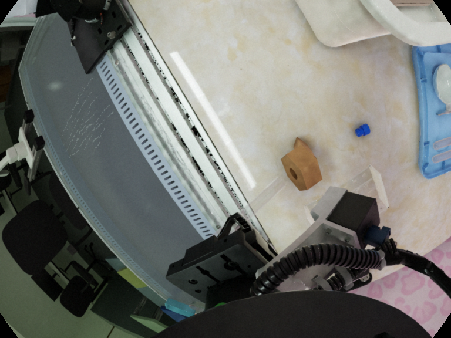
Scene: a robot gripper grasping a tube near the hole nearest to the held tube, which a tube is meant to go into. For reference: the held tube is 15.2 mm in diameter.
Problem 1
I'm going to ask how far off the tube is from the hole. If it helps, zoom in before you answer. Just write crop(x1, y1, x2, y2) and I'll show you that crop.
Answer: crop(210, 140, 310, 240)
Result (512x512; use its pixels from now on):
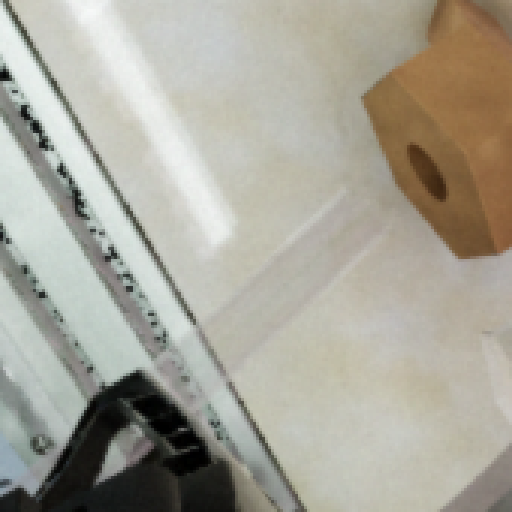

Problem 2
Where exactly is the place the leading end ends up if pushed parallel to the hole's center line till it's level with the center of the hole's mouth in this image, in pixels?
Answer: [430, 169]

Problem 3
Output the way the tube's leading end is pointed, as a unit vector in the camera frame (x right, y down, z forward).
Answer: [0.75, -0.65, 0.08]

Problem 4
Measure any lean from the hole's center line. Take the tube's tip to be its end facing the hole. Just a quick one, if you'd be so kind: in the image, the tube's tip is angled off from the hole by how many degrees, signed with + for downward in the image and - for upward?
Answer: -11°

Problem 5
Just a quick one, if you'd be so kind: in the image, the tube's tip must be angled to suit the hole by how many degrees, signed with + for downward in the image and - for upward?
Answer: +11°

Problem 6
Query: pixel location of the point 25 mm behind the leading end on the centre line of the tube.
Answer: [287, 284]

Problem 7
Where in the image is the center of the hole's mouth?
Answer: [427, 172]

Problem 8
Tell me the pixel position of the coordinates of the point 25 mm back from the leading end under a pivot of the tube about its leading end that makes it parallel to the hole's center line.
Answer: [275, 267]

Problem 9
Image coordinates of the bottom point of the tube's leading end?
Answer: [387, 235]

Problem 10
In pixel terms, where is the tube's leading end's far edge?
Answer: [358, 215]

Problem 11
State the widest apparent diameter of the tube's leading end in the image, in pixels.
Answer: 65

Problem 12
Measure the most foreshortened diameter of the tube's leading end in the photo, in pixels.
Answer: 17

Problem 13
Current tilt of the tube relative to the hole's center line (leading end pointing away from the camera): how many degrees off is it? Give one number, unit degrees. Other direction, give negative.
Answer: 1

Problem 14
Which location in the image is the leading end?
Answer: [365, 211]

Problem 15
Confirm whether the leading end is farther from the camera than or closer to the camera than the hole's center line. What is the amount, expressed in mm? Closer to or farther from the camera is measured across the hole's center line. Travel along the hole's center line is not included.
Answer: Can't tell exactly from this view: somewhere between 10 mm closer and 0 mm. I'd look again from closer, or from another side.

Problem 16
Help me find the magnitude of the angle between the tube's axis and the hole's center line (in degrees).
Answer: 11
